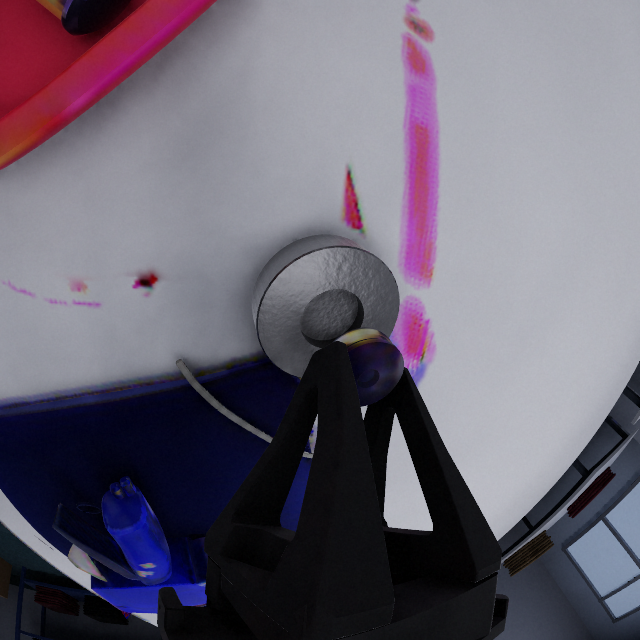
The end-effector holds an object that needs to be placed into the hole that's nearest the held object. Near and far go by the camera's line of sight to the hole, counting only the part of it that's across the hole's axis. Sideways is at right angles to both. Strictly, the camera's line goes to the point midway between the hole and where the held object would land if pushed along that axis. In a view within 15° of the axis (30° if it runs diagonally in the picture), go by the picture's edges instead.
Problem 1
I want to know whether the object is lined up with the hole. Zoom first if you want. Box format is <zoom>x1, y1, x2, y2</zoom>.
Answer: <zoom>240, 280, 410, 450</zoom>
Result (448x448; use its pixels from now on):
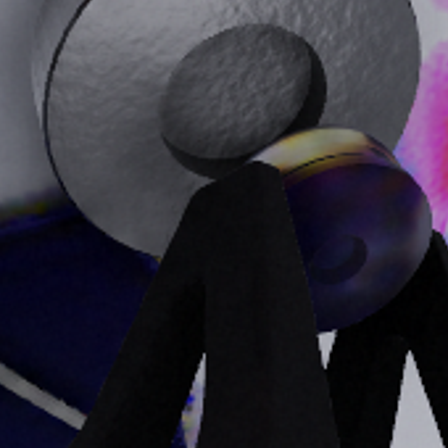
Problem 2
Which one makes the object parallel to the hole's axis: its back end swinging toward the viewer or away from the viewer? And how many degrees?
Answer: 1° away
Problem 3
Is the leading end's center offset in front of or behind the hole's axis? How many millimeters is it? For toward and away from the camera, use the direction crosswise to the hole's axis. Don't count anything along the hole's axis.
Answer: 2.5 mm behind
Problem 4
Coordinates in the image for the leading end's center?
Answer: (307, 209)
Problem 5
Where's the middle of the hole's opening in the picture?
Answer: (245, 105)
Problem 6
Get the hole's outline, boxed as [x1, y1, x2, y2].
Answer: [158, 24, 326, 180]
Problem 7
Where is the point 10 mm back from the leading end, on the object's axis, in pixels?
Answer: (334, 253)
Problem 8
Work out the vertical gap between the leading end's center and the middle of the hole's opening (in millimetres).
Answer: 25.5
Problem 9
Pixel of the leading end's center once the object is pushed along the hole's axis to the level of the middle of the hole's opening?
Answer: (248, 119)
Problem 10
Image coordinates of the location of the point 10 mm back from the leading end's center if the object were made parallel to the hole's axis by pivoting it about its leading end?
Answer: (336, 253)
